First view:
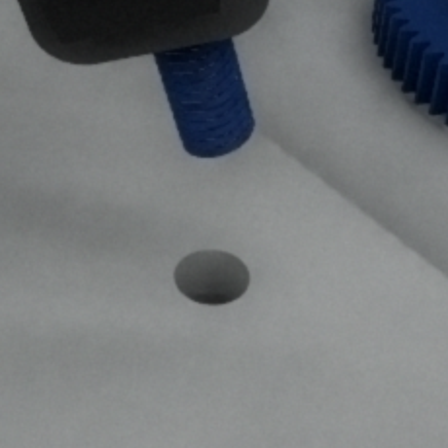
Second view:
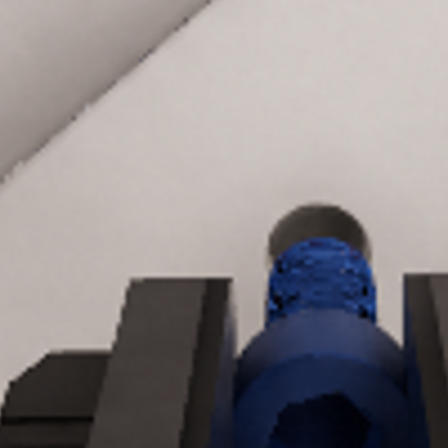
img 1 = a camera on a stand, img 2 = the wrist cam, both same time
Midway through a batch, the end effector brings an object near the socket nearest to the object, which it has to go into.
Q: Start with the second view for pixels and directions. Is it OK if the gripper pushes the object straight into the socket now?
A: No. Tilt the object's tail end 16° up in the image, pivoting on its leading end. Then slide it straight in.
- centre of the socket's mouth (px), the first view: (211, 275)
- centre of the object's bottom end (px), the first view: (218, 132)
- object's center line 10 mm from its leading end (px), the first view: (195, 61)
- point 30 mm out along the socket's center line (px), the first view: (222, 83)
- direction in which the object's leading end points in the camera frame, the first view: [0.32, 0.72, 0.61]
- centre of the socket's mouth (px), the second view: (318, 256)
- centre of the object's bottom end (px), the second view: (321, 286)
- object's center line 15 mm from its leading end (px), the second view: (319, 365)
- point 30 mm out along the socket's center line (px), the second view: (322, 293)
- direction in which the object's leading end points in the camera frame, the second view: [-0.02, -0.25, 0.97]
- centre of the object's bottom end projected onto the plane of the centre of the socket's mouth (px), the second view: (318, 258)
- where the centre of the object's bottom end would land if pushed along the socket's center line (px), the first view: (210, 275)
